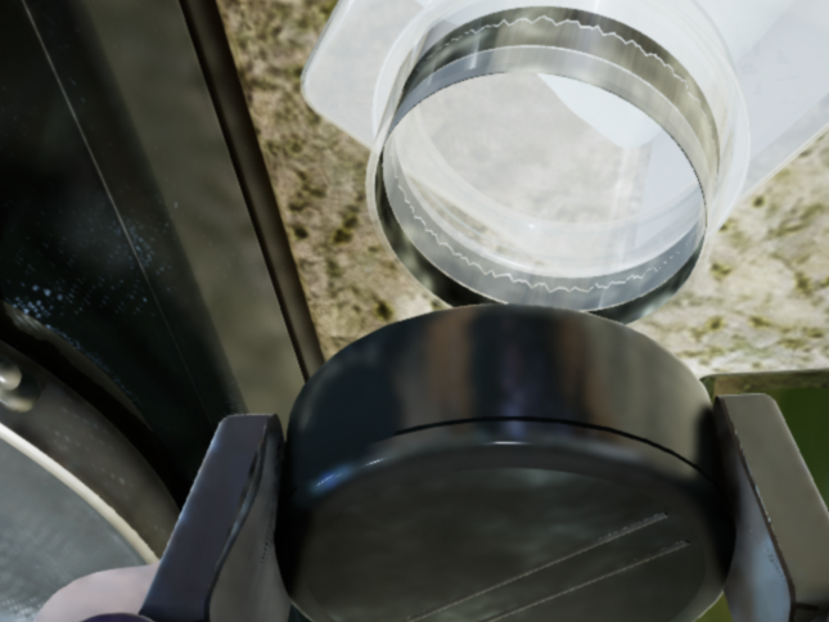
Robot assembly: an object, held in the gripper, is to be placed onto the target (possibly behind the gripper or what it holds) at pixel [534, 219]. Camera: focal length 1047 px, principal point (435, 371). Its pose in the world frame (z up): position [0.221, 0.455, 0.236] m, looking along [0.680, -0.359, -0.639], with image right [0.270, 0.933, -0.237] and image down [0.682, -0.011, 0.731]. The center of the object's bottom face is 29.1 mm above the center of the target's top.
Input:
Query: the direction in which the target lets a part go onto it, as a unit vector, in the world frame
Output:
[0.00, 0.00, -1.00]
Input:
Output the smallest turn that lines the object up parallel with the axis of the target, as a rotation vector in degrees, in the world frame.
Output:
[12, -5, 0]
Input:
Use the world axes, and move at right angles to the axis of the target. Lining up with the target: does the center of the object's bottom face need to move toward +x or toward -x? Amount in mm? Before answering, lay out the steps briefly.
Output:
Move to the right ≈ -3.2 mm, along [0.39, 0.92, 0.00]
Move away from the viewer ≈ -13.6 mm, along [0.92, -0.39, 0.00]
x: -3.2 × 0.39 + -13.6 × 0.92 = -13.8 mm
=> -x, 13.8 mm
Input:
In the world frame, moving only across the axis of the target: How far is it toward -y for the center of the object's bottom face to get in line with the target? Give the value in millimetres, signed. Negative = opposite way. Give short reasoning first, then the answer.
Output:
Move to the right ≈ -3.2 mm, along [0.39, 0.92, 0.00]
Move away from the viewer ≈ -13.6 mm, along [0.92, -0.39, 0.00]
y: -3.2 × 0.92 + -13.6 × -0.39 = 2.4 mm
=> -2.4
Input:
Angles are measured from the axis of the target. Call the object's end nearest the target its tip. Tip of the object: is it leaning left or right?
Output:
Left.
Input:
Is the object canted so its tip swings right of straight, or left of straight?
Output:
Left
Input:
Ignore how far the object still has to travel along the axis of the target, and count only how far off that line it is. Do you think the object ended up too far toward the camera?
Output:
No
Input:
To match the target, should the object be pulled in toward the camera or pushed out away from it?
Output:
Pulled in
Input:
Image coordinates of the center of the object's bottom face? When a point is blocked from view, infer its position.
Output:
(499, 445)
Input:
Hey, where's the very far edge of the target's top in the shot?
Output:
(505, 336)
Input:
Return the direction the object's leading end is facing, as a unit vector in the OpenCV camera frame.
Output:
[0.02, -0.77, 0.64]
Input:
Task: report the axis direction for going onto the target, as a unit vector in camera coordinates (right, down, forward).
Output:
[0.24, -0.73, 0.64]
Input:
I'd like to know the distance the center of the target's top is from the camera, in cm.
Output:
14.6 cm
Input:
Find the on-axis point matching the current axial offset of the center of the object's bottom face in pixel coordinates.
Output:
(491, 373)
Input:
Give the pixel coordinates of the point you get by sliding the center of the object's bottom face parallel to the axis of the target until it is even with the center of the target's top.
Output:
(538, 292)
